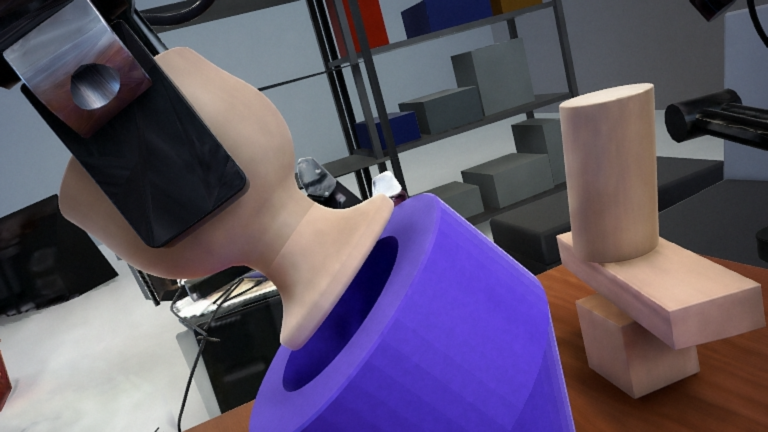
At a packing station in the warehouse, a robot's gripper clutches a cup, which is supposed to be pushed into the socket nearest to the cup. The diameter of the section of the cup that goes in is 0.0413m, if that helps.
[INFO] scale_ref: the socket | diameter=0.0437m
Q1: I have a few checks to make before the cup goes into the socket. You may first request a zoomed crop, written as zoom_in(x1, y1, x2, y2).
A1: zoom_in(130, 42, 520, 432)
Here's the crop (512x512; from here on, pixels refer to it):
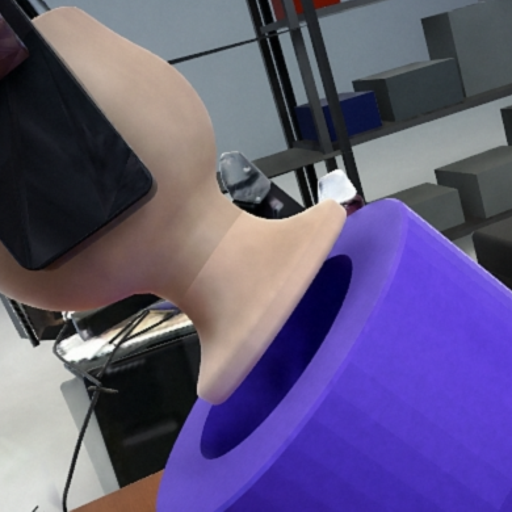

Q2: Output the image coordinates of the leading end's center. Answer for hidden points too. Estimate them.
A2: (283, 307)

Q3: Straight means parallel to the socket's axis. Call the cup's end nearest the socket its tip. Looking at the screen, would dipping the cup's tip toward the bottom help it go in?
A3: Yes

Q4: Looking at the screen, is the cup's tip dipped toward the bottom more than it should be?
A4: No

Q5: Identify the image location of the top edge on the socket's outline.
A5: (345, 253)

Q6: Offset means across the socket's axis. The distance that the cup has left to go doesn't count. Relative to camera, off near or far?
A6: Near

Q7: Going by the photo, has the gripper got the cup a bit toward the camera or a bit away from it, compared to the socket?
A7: A bit toward the camera, 3.6 mm.

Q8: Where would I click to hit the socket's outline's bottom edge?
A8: (200, 453)

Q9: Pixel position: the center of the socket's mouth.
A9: (274, 351)

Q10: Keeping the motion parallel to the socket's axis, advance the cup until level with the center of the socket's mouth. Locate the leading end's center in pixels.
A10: (302, 321)

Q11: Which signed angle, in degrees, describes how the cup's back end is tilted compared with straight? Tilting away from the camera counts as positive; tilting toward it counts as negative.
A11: +9°

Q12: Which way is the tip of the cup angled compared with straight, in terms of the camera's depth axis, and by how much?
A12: Toward the camera, 9°

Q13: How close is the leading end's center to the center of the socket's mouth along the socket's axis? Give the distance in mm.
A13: 4.3 mm
